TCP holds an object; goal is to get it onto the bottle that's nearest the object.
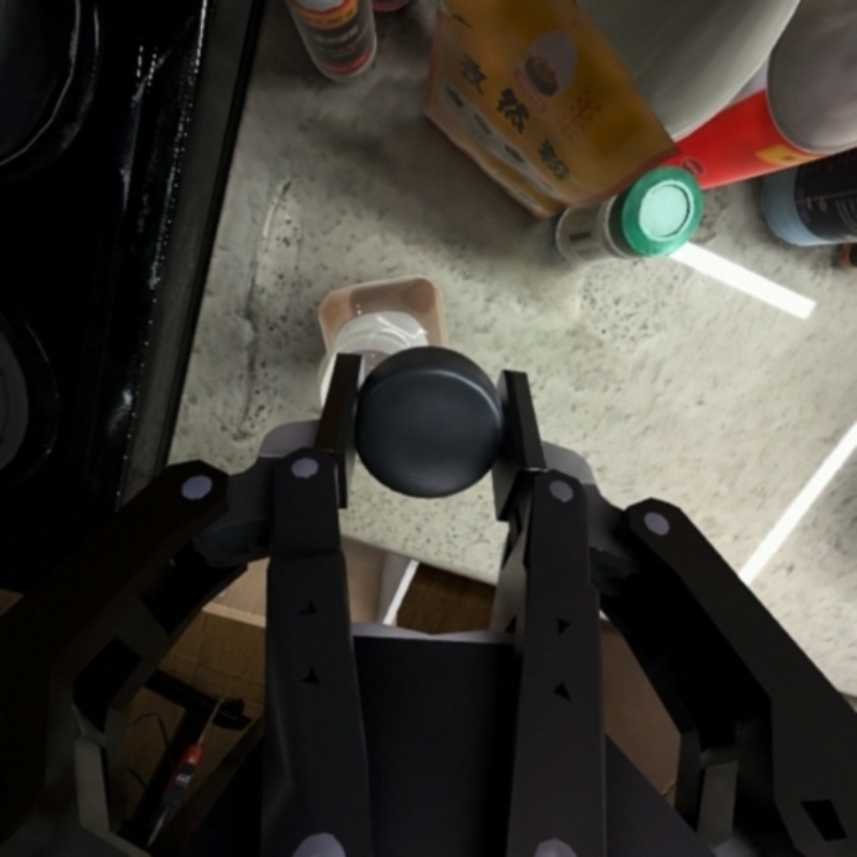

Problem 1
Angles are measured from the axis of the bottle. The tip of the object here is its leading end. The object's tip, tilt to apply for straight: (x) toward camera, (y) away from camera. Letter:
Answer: y

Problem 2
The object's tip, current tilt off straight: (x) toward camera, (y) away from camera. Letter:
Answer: x

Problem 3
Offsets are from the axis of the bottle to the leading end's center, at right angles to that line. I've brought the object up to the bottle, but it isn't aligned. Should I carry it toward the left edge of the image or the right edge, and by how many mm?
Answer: The left edge, 17.5 mm

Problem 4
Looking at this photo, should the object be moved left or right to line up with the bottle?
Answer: It should be moved left.

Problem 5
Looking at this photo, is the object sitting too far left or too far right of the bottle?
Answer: It's sitting too far right.
